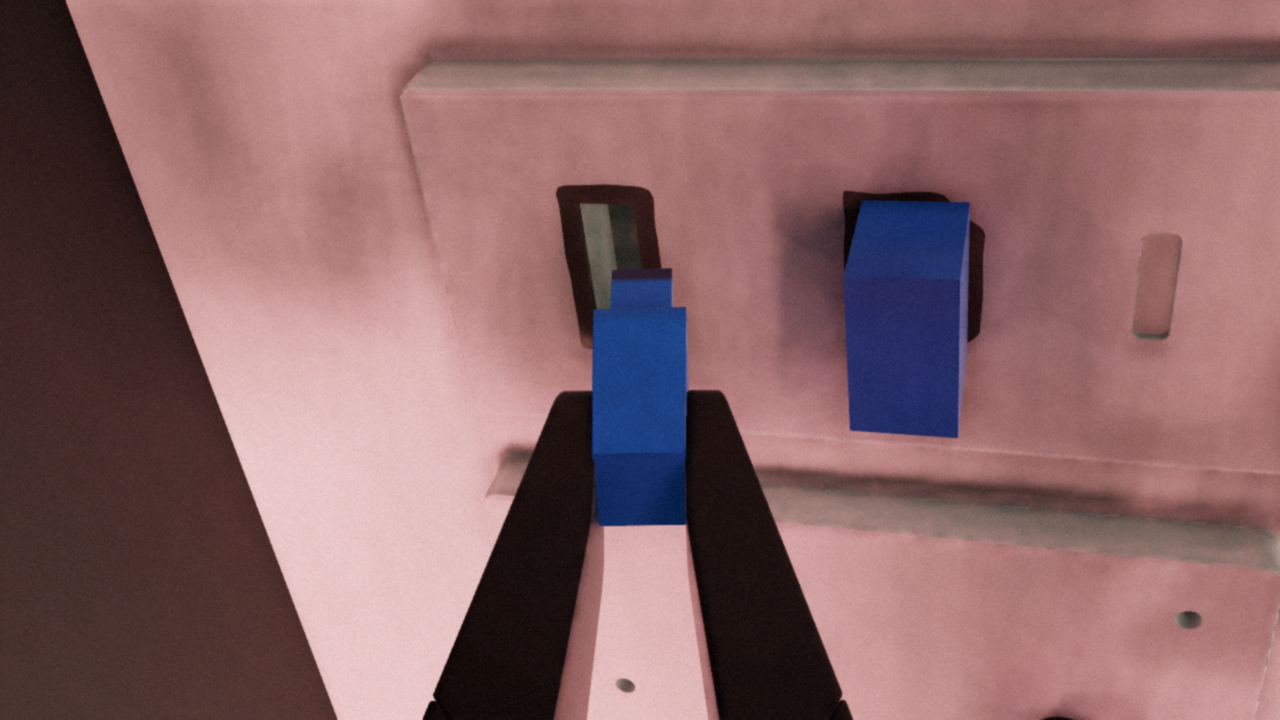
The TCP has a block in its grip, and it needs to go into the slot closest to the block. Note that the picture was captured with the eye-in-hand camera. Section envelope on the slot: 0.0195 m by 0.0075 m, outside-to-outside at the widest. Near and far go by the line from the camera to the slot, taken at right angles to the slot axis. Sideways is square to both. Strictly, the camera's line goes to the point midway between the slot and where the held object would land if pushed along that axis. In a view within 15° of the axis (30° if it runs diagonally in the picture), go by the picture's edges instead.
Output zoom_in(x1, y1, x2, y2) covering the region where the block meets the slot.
zoom_in(300, 90, 810, 600)
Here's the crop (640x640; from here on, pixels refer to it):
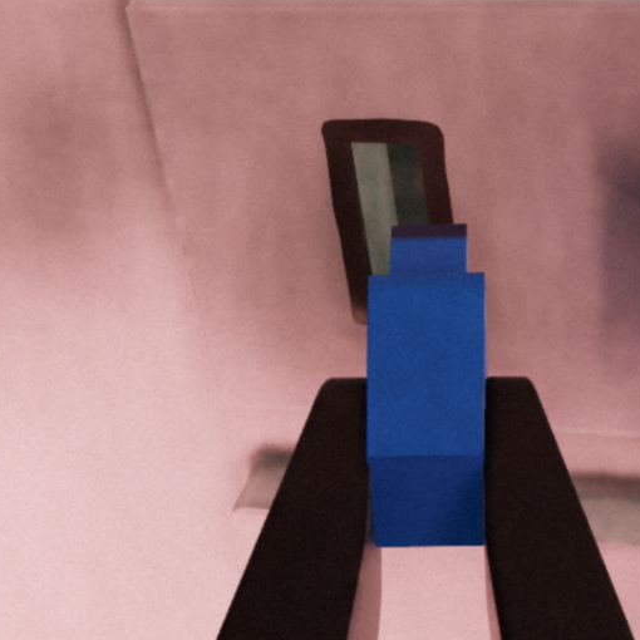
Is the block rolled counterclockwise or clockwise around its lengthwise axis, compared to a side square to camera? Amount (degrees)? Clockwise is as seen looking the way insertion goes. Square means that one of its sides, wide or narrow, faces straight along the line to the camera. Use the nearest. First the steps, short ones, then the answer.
Across its leading end, its midline runs from (397, 310) to (470, 308)
Square to the camera, that would run from (397, 308) to (470, 310)
So it's rolled about 4° counterclockwise
Answer: 4° counterclockwise
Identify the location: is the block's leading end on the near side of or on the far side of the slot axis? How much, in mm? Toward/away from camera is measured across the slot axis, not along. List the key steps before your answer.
Leading end at (434, 309), slot at (395, 227)
Gap along the axis ≈ 16.6 mm
Pushed straight in, it lands at (478, 214)
Its miss has a component of 48.2 px to the near side
Scale that way ≈ 8.13 px/mm
Offset = 48.2 / 8.13 = 5.9 mm
Answer: 5.9 mm to the near side
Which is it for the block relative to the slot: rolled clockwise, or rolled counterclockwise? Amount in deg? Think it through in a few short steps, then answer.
Across its leading end, its midline runs from (397, 310) to (470, 308)
Matched to the slot, that would run from (398, 312) to (470, 306)
So it's rolled about 4° clockwise
Answer: 4° clockwise
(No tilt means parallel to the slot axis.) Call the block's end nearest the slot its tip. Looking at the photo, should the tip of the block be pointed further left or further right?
It should be pointed further right.
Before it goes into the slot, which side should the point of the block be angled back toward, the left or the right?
It should be angled back toward the right.
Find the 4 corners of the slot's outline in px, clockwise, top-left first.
(346, 141), (419, 143), (441, 308), (373, 304)
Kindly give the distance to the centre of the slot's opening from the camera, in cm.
16.7 cm
